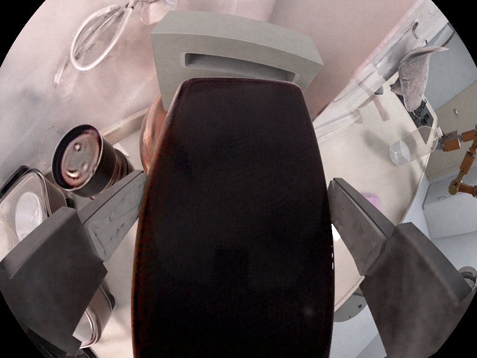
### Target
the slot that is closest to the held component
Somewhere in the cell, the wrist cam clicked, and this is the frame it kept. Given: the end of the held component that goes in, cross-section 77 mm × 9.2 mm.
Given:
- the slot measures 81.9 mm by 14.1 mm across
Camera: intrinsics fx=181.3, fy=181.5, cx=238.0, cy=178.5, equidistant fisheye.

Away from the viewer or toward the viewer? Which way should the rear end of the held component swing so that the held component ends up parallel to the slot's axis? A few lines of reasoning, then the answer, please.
If it were straight, the held component would be seen about 42° from end-on
It's seen about 34° from end-on
Its rear end leans 42 - 34 = 8° toward the viewer, so its leading end points away from the viewer
So: Away
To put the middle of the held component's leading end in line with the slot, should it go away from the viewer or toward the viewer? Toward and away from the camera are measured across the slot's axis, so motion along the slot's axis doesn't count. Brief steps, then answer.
Leading end at [240, 81], slot at [241, 67]
Gap along the axis ≈ 19.6 mm
Pushed straight in, it lands at [241, 64]
Its miss has a component of 2.7 px toward the viewer
Scale that way ≈ 1.05 px/mm
Offset = 2.7 / 1.05 = 2.6 mm
So: Away
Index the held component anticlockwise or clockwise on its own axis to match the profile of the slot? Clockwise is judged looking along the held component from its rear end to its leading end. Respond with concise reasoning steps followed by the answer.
Across its leading end, its midline runs from [188, 82] to [291, 86]
Matched to the slot, that would run from [188, 74] to [289, 93]
So it's rolled about 11° anticlockwise
So: Clockwise
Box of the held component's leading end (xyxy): [187, 77, 293, 91]
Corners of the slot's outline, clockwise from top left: [184, 52], [296, 73], [289, 85], [184, 67]
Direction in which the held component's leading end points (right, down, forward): [0.03, -0.90, 0.43]
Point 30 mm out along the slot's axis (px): [239, 95]
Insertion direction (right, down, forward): [0.04, -0.95, 0.29]
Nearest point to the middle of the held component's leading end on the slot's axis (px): [240, 84]
